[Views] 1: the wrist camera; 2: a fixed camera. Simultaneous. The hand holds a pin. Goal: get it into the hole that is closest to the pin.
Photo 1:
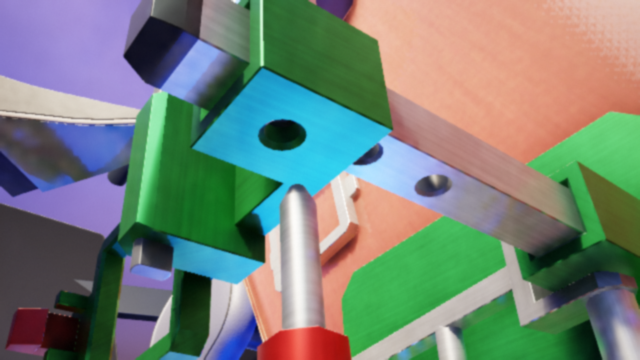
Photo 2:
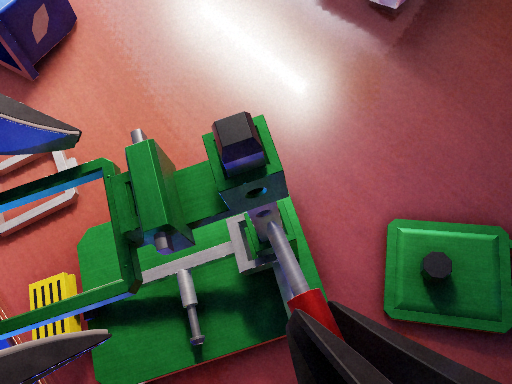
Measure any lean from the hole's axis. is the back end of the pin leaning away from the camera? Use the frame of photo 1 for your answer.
no
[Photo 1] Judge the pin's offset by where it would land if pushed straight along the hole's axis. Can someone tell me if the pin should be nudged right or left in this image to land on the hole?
It should be nudged left.
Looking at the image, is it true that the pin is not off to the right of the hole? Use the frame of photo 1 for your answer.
No
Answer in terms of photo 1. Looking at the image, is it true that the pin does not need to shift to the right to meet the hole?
Yes
